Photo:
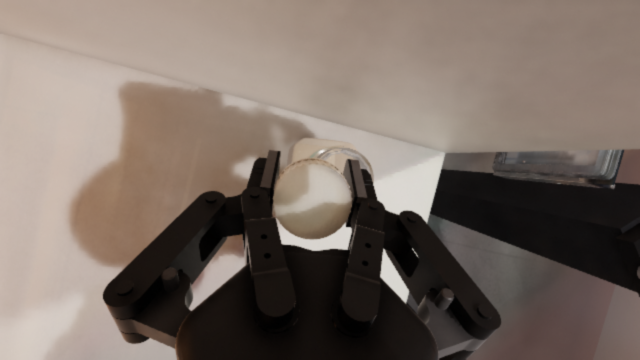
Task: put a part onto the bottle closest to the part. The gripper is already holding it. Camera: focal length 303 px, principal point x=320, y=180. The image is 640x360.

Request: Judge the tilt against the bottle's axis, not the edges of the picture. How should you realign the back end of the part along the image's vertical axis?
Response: Tilt it up
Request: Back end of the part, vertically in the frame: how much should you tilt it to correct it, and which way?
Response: 6°, up
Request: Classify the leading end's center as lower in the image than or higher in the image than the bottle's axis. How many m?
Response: 0.0071 m lower
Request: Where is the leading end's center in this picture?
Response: x=311, y=194
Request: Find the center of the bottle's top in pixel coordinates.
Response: x=343, y=179
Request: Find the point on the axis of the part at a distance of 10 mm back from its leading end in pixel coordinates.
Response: x=312, y=198
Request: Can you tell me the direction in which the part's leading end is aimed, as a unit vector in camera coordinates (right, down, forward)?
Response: [-0.07, -0.18, 0.98]
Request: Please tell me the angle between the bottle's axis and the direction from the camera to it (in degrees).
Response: 13
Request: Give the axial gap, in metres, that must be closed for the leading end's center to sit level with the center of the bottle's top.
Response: Unclear when looking along the axis: roughly 0.0080 to 0.0270 m. A look from the side would help.
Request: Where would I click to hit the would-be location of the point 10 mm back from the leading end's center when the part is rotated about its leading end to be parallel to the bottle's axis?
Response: x=313, y=196
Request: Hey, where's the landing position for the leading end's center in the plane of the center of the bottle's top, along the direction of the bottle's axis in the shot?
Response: x=308, y=191
